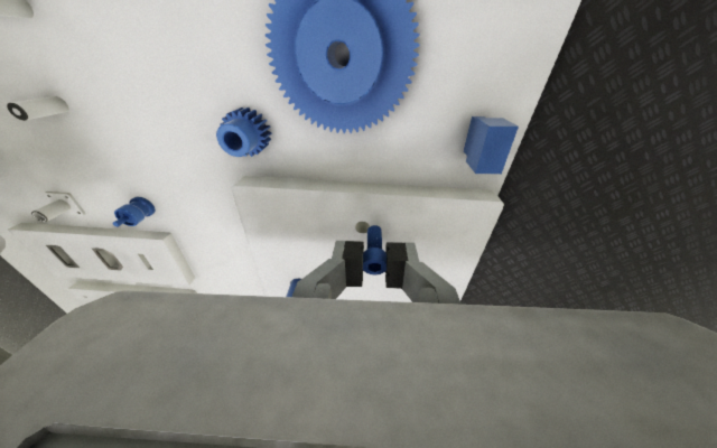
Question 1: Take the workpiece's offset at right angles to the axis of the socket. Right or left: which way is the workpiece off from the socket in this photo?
It's off to the right.
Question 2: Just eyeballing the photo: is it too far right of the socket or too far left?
It's too far right.
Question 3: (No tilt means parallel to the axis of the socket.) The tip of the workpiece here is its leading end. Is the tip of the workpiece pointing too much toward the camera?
Yes
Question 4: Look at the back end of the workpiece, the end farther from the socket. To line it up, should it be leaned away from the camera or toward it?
Toward it
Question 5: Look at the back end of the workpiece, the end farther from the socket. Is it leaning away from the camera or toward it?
Away
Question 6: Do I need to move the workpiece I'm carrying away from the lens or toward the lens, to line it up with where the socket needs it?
I need to move it away from the lens.
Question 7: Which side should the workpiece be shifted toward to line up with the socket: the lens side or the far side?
the far side
